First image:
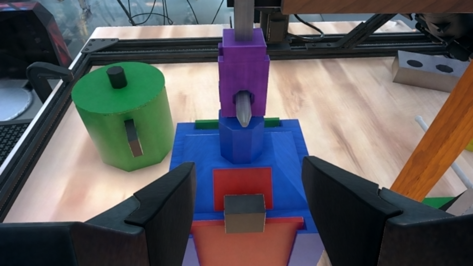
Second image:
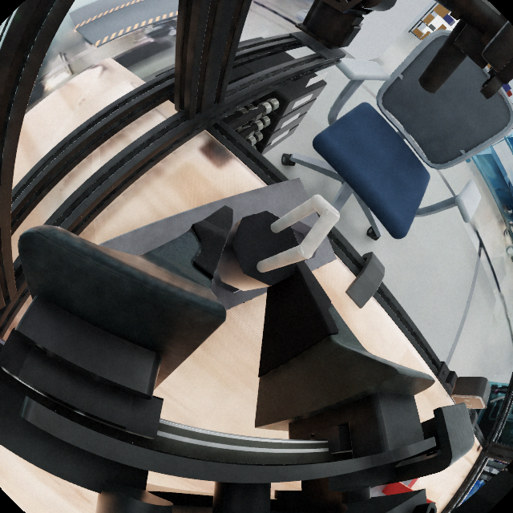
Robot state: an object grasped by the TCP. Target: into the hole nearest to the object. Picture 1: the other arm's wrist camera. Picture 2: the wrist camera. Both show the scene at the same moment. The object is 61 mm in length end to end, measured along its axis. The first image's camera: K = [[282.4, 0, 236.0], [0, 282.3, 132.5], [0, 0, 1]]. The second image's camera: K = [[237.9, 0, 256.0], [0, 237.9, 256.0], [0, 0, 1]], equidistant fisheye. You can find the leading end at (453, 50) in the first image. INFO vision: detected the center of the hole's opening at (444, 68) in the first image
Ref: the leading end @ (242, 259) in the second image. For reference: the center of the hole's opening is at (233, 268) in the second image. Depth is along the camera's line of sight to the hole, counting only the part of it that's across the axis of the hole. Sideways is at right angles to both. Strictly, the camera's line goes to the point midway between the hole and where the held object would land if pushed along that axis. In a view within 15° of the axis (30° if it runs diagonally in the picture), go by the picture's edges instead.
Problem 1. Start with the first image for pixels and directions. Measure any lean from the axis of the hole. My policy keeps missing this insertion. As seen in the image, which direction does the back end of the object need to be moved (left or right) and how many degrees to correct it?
Left, 9 degrees

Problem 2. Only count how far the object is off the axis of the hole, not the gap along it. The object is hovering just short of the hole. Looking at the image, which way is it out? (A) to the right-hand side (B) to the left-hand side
B

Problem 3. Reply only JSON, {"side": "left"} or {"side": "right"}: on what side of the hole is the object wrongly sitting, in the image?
{"side": "left"}

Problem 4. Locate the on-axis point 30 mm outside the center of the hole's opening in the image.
(453, 52)

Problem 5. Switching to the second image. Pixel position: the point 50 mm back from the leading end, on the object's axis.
(309, 226)

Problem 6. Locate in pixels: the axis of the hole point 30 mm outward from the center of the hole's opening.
(245, 259)

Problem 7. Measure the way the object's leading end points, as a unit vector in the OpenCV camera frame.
[-0.42, 0.20, 0.89]

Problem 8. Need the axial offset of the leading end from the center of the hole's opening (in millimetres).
33.1 mm

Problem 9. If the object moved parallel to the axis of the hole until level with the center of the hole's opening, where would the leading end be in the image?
(230, 269)

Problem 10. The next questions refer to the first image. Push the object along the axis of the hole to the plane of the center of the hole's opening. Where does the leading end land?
(443, 68)
